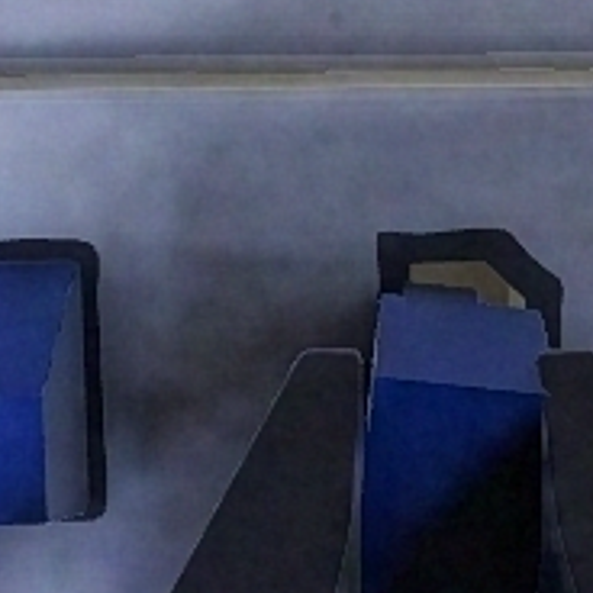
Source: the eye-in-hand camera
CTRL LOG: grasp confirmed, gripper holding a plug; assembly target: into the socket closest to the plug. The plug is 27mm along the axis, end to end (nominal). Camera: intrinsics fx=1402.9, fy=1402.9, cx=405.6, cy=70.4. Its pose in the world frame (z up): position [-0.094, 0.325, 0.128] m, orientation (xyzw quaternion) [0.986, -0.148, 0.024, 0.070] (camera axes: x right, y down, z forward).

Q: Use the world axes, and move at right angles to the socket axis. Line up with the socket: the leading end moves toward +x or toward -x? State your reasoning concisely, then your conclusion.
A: Move to the right ≈ 2.2 mm, along [1.00, -0.02, 0.00]
Move further from the camera ≈ 0.6 mm, along [-0.02, -1.00, 0.00]
x: 2.2 × 1.0 + 0.6 × -0.02 = 2.2 mm
Answer: +x

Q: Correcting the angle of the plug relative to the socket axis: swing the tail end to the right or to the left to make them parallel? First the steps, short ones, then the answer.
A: Leading end at (441, 382)
20 mm back along its center line: (446, 492)
If it were straight, that would be at (468, 483)
The difference has a component of 22.8 px to the left
At about 14.46 px/mm, that's 22.8 / 14.46 = 1.6 mm
Its tail end leans asin(1.6 / 20) = 5° that way, so its leading end points to the right
Answer: right

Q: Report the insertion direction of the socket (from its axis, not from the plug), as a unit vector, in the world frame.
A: [0.00, 0.00, -1.00]

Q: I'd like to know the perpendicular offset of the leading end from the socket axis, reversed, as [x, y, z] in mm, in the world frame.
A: [2.2, -0.6, 0.0]
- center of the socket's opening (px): (465, 369)
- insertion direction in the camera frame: [-0.07, -0.13, 0.99]
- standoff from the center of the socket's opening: 2.8 mm
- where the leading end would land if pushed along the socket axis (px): (438, 370)
